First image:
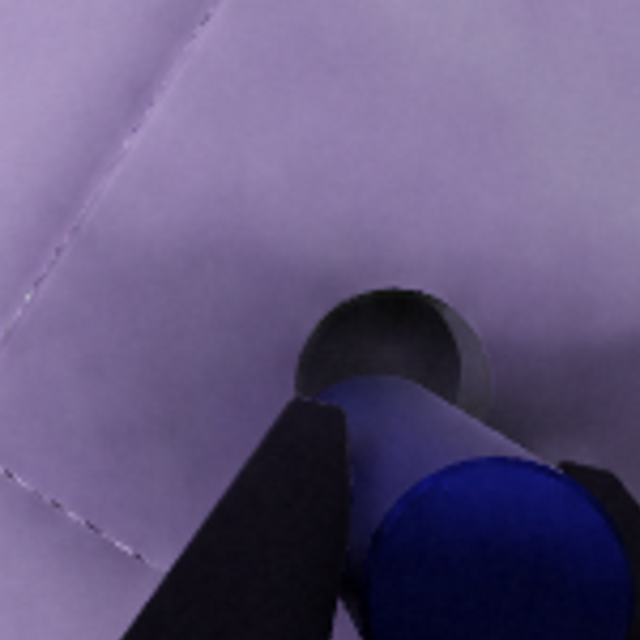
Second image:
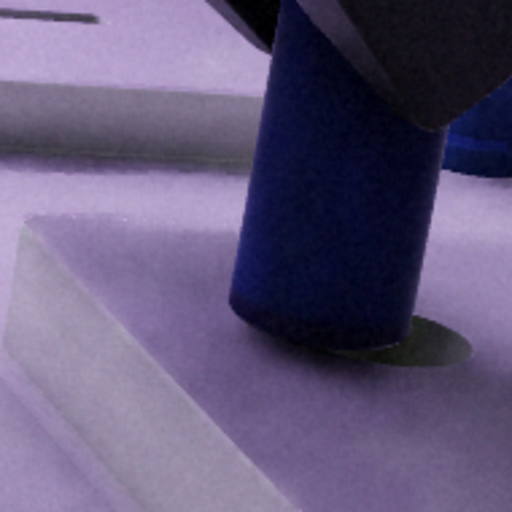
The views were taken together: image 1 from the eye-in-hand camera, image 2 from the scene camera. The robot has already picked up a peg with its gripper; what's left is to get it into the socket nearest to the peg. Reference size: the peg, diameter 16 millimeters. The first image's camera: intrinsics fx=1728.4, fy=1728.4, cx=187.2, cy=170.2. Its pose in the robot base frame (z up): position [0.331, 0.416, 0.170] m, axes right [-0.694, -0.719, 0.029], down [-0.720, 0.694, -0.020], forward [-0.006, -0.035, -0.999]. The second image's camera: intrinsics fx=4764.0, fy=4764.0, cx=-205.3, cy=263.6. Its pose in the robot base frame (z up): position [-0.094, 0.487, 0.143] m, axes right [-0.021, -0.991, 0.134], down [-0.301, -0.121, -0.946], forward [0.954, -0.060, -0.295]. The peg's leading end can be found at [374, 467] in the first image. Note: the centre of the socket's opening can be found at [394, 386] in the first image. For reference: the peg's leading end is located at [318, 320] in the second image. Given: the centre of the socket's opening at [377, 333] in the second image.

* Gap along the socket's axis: 1.6 mm
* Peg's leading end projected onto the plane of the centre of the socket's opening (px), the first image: [371, 464]
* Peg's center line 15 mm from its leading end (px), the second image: [348, 157]
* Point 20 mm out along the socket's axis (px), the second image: [416, 117]
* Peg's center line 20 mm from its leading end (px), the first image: [413, 508]
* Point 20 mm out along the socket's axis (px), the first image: [433, 414]
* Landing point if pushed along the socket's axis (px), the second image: [315, 337]
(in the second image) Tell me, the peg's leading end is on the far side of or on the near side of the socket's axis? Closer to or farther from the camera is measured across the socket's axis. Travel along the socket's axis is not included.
Near side
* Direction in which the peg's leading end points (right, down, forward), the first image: [-0.04, 0.02, 1.00]
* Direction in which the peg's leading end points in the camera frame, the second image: [-0.14, 0.94, 0.30]
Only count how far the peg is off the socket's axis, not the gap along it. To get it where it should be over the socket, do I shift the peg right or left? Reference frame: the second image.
right
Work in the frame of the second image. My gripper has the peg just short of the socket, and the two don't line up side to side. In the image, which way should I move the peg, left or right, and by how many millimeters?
Right, 5.3 mm
